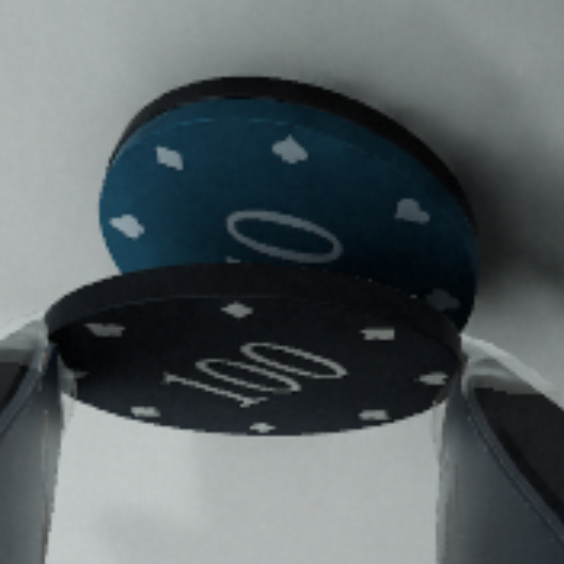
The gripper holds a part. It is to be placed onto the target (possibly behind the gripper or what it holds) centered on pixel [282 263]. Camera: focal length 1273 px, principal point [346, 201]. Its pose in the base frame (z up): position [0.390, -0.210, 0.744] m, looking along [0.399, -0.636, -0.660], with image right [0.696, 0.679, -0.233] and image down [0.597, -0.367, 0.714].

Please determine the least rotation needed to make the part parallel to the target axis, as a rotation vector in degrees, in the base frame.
[-3, -20, 0]
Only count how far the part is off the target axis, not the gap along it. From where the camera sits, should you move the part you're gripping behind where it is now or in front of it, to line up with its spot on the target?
Behind
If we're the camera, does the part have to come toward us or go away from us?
away from us
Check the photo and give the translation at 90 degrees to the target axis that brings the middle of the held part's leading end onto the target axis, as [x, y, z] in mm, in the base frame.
[0.8, -1.4, 0.0]
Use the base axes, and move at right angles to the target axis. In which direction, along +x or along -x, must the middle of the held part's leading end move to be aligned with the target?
+x
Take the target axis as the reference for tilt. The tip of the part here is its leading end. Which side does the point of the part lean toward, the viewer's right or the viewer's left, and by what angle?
The viewer's left, 16°
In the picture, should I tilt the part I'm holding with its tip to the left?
No
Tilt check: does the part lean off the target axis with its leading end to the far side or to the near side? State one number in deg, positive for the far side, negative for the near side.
-13
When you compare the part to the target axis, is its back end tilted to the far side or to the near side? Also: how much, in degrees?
Far side, 13°
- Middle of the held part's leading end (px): [253, 346]
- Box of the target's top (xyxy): [97, 118, 475, 380]
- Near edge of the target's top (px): [328, 135]
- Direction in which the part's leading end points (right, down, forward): [0.02, -0.89, 0.45]
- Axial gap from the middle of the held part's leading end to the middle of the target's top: 11.4 mm
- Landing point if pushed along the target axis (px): [285, 254]
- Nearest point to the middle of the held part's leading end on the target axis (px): [249, 355]
